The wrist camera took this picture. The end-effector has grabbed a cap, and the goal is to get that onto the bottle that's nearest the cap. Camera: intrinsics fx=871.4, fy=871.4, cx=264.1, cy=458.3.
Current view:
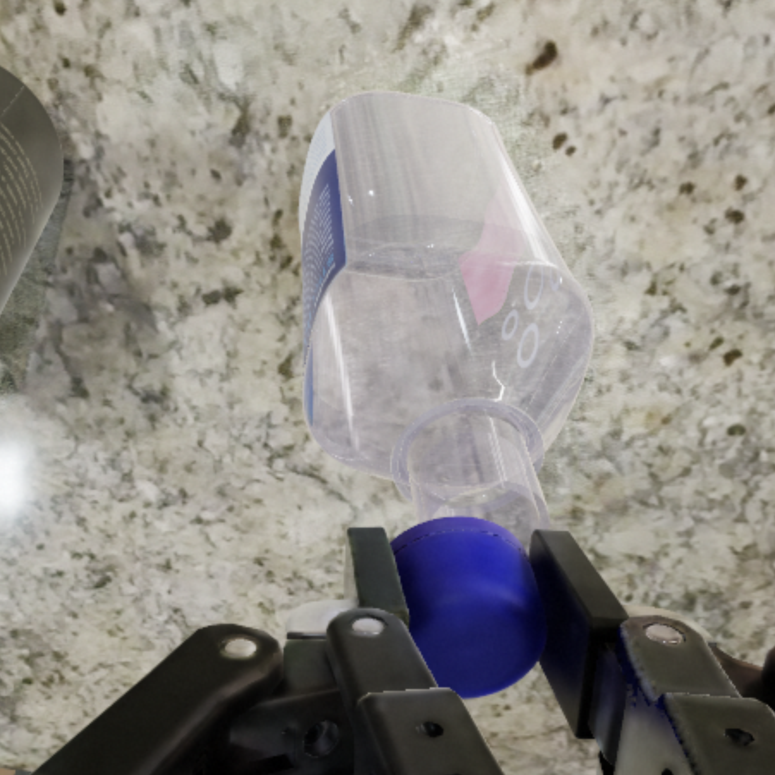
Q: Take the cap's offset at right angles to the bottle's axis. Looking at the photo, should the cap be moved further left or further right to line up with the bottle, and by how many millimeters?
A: Further right, 8.2 mm
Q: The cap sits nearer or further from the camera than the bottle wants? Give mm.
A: Further, 5.9 mm.
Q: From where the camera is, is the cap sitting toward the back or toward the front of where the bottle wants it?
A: back
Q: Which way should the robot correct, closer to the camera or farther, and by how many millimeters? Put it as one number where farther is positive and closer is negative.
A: -5.9 mm
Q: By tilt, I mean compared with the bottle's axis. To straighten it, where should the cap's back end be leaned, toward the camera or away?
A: It should be leaned away from the camera.
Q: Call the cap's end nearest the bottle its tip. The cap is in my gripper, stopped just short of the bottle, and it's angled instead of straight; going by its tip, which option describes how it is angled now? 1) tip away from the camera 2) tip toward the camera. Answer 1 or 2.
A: 1
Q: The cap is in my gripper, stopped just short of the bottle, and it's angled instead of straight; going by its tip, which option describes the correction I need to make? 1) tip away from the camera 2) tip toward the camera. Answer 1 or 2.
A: 2
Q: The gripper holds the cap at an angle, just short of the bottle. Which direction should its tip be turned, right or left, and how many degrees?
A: Right, 2 degrees
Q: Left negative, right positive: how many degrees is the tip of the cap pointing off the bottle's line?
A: -2°
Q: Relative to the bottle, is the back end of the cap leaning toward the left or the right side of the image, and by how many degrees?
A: Toward the right side, 2 degrees
